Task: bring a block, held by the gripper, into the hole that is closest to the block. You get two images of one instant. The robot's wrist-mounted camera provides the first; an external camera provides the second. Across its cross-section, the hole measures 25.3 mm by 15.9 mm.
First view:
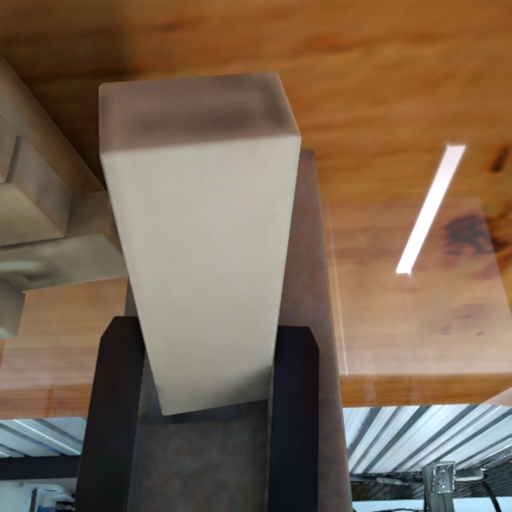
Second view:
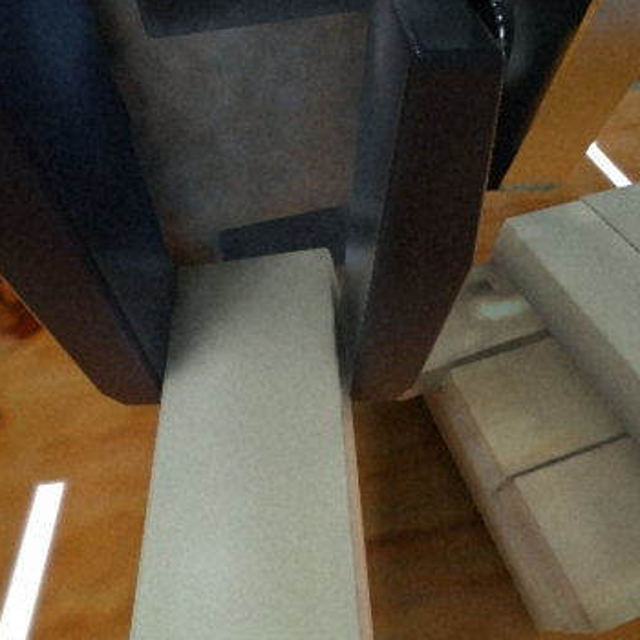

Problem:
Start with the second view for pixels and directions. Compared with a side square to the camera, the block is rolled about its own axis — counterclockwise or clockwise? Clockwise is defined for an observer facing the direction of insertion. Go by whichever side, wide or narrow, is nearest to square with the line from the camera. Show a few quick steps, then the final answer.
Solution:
Across its leading end, its midline runs from (196, 286) to (334, 268)
Square to the camera, that would run from (191, 277) to (334, 277)
So it's rolled about 16° counterclockwise
Final answer: Counterclockwise

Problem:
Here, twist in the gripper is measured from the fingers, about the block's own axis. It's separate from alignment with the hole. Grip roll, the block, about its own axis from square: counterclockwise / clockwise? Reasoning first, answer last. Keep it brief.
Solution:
Across its leading end, its midline runs from (196, 286) to (334, 268)
Square in the fingers, that would run from (192, 281) to (335, 274)
So it's rolled about 10° counterclockwise
Final answer: Counterclockwise

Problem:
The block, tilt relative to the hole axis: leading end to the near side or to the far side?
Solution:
Near side

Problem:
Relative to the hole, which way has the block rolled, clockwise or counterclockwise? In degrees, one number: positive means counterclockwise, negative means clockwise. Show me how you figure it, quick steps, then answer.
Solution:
Across its leading end, its midline runs from (196, 286) to (334, 268)
Matched to the hole, that would run from (192, 281) to (335, 274)
So it's rolled about 10° counterclockwise
Final answer: 10

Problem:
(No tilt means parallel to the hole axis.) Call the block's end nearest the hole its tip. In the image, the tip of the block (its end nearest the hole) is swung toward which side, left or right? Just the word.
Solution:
right

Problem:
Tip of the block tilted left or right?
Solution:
Right
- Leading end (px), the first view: (211, 378)
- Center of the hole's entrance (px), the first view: (193, 388)
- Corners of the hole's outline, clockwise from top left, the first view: (145, 361), (244, 352), (245, 419), (140, 426)
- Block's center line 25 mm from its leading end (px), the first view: (208, 321)
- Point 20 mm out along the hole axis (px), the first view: (167, 363)
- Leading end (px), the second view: (264, 277)
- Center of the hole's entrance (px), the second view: (290, 248)
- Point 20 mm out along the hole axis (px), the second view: (321, 347)
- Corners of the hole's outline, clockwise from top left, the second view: (208, 233), (360, 200), (356, 261), (227, 292)
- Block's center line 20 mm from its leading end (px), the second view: (263, 400)
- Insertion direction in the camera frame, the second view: [-0.27, -0.71, 0.65]
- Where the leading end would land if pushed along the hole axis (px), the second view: (259, 259)
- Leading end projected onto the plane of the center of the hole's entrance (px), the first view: (216, 383)

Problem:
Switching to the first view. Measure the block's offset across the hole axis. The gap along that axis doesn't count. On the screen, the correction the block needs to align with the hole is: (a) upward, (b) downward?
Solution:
(b) downward
